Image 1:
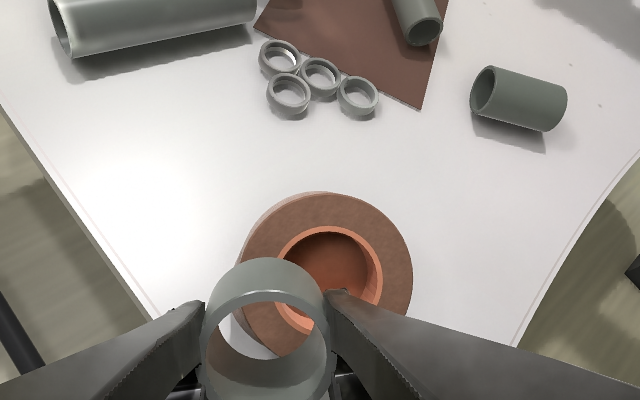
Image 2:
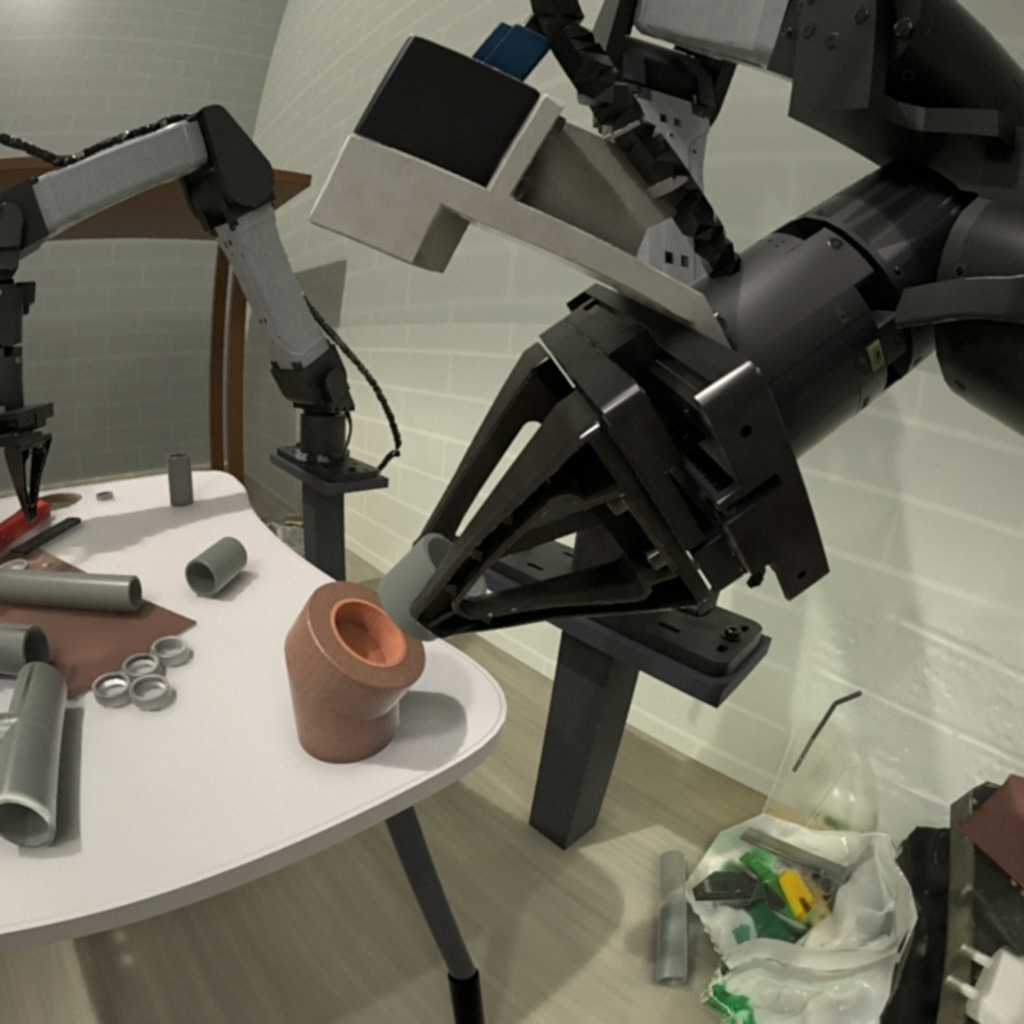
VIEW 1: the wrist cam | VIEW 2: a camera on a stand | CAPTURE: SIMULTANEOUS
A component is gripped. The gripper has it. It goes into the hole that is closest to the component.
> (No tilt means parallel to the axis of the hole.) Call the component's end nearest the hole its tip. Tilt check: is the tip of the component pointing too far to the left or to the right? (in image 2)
left
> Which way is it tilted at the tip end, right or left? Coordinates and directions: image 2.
left
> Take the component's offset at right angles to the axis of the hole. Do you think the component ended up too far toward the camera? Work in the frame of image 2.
Yes
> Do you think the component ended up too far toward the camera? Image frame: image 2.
Yes
